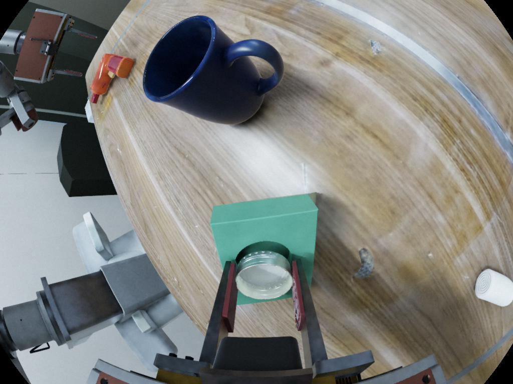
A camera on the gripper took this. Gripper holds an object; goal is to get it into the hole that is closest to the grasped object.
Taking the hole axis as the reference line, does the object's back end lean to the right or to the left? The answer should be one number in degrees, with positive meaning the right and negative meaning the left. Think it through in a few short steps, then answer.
Leading end at x=263, y=269
10 mm back along its center line: x=263, y=279
If it were straight, that would be at x=265, y=279
The difference has a component of 1.7 px to the left
At about 1.47 px/mm, that's 1.7 / 1.47 = 1.2 mm
Its back end leans asin(1.2 / 10) = 7° that way, so its leading end points to the right
Final answer: -7
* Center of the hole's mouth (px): x=263, y=263
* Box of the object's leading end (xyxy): [237, 250, 290, 285]
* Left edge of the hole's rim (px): x=235, y=267
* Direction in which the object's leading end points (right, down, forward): [0.02, -0.43, 0.90]
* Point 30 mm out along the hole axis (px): x=269, y=296
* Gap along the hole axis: 2.4 mm
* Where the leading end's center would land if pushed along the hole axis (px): x=263, y=267
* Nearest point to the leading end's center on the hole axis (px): x=264, y=265
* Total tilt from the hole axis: 7 deg
